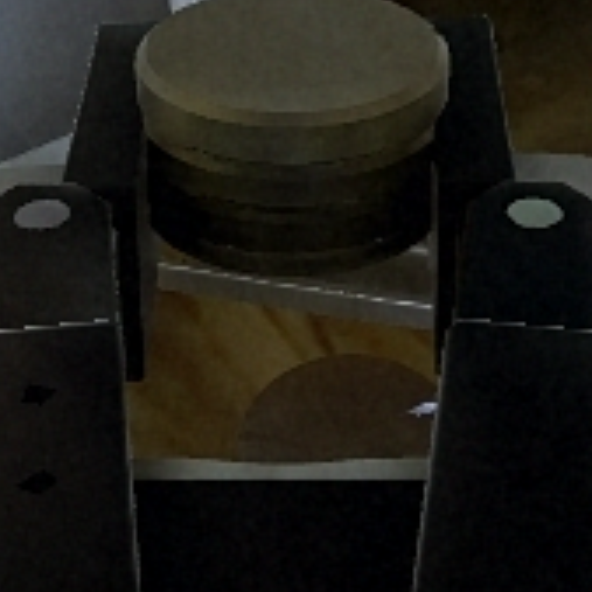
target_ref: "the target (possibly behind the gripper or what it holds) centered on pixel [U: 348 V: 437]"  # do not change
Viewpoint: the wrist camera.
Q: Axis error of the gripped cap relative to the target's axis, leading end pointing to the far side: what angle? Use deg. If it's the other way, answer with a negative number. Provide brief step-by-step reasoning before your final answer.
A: If it were straight, the gripped cap would be seen about 49° from end-on
It's seen about 60° from end-on
Its rear end leans 60 - 49 = 11° to the far side, so its leading end points to the near side
So: -11

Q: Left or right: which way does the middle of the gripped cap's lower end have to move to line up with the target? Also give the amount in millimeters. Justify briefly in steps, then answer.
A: Leading end at (293, 194), target at (348, 437)
Gap along the axis ≈ 36.1 mm
Pushed straight on, it lands at (315, 436)
Its miss has a component of 33.3 px left
Scale that way ≈ 8.86 px/mm
Offset = 33.3 / 8.86 = 3.8 mm
So: 3.8 mm right

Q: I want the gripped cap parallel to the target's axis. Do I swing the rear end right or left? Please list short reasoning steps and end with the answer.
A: Leading end at (293, 194)
10 mm back along its center line: (292, 106)
If it were straight, that would be at (287, 117)
The difference has a component of 6.3 px right
At about 10.06 px/mm, that's 6.3 / 10.06 = 0.6 mm
Its rear end leans asin(0.6 / 10) = 3° that way, so its leading end points left
So: Left

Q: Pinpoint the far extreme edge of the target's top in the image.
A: (341, 353)

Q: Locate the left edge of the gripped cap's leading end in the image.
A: (142, 198)

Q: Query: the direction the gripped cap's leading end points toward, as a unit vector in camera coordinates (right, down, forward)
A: [0.01, 0.94, 0.35]

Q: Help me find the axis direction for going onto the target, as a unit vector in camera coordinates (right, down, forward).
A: [0.07, 0.85, 0.53]

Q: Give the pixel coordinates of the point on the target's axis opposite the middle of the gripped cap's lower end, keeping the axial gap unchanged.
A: (331, 194)
